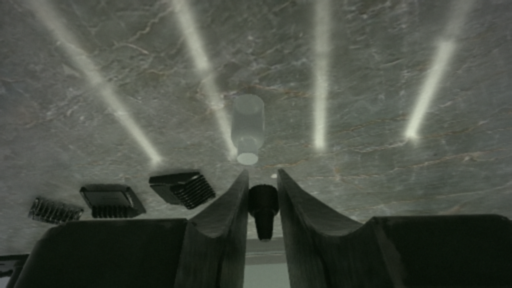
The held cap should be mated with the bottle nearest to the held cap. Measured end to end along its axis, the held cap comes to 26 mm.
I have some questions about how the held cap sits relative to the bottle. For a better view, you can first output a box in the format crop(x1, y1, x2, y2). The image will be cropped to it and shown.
crop(180, 140, 310, 270)
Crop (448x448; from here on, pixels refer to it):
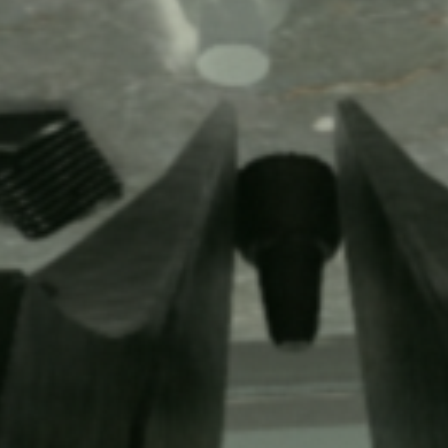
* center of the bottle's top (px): (232, 65)
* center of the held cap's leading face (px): (285, 178)
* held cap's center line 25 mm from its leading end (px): (293, 343)
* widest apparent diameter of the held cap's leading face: 102 px
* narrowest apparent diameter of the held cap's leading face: 51 px
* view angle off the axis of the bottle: 54.5°
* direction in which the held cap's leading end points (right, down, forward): [-0.03, -0.77, 0.64]
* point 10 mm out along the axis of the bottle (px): (231, 118)
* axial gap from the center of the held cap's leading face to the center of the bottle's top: 19 mm
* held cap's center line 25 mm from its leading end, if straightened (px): (288, 344)
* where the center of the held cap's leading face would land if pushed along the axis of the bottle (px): (282, 75)
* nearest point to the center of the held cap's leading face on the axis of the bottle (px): (230, 169)
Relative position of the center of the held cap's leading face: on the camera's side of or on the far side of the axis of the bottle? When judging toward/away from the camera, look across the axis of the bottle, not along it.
far side
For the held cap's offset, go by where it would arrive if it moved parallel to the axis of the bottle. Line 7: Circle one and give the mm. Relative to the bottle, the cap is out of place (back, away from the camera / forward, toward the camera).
Back, away from the camera, 3 mm
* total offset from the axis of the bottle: 8 mm
